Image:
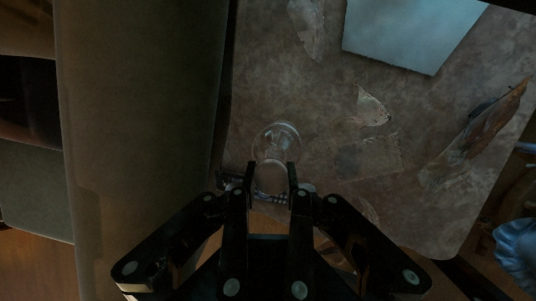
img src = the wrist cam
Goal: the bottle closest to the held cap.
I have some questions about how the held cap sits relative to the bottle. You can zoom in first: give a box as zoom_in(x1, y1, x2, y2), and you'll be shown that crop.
zoom_in(210, 120, 310, 220)
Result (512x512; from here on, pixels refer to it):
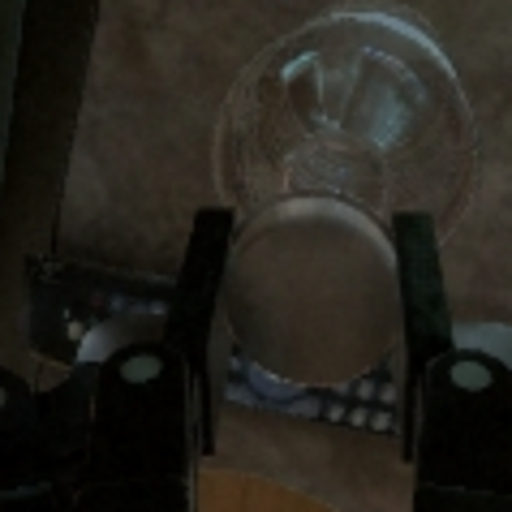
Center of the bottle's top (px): (333, 200)
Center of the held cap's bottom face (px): (314, 273)
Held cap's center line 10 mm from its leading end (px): (308, 294)
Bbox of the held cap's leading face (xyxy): [225, 186, 405, 356]
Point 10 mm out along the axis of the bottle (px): (329, 214)
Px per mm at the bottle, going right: 5.0
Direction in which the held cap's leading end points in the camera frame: [0.10, -0.20, 0.97]
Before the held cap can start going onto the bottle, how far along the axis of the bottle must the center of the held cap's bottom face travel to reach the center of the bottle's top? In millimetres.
Can't tell exactly at this size: probably 19 to 39 mm. A closer look would settle it.
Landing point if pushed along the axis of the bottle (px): (327, 220)
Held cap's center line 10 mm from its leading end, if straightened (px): (308, 295)
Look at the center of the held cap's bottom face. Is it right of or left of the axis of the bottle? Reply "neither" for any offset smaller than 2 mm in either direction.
neither
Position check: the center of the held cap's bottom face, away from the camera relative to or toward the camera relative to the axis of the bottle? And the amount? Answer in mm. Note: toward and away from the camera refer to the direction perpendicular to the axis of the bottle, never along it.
Away, 4.4 mm
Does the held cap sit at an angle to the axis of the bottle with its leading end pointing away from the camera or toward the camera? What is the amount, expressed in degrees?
Away, 1°
